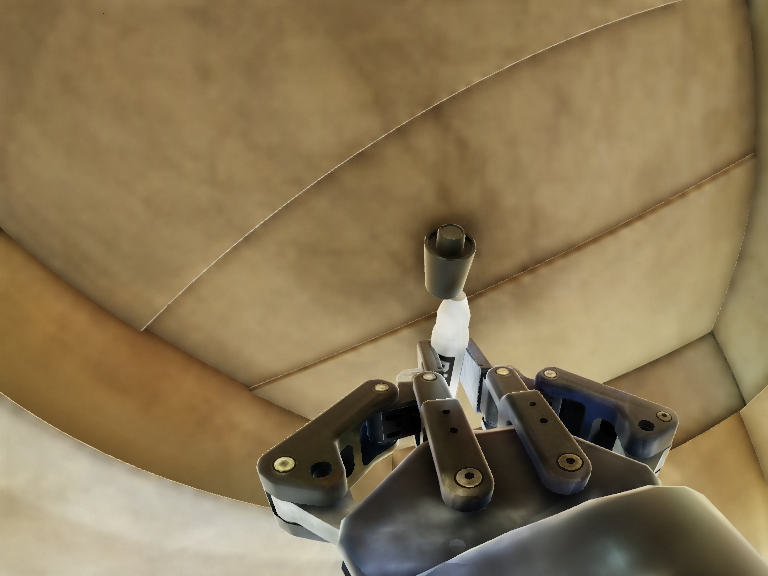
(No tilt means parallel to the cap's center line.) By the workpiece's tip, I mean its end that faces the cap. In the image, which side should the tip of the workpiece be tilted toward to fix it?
Right

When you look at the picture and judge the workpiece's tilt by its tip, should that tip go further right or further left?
The tip should go further right.

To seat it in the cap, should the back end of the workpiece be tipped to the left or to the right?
left

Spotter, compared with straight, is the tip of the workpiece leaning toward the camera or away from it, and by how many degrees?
Away from the camera, 10°

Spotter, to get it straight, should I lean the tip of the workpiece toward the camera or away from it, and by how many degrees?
Toward the camera, 10°

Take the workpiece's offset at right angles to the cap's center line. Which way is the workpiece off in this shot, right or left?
It's off to the right.

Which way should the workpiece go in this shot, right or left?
It should go left.
